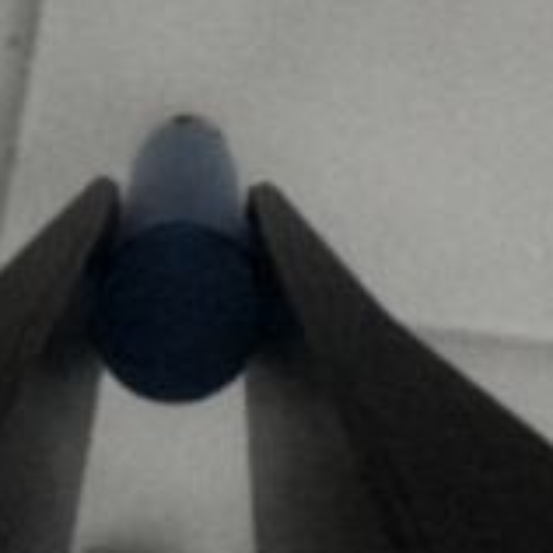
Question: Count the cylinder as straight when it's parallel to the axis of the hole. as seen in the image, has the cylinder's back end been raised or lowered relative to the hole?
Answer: it's been lowered.

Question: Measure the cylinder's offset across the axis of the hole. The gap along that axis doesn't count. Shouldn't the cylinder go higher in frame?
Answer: No

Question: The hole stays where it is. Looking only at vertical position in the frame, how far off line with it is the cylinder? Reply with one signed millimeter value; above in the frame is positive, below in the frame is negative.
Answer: +2.1 mm

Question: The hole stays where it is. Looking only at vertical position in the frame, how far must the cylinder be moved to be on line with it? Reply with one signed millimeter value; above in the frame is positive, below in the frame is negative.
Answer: -2.1 mm
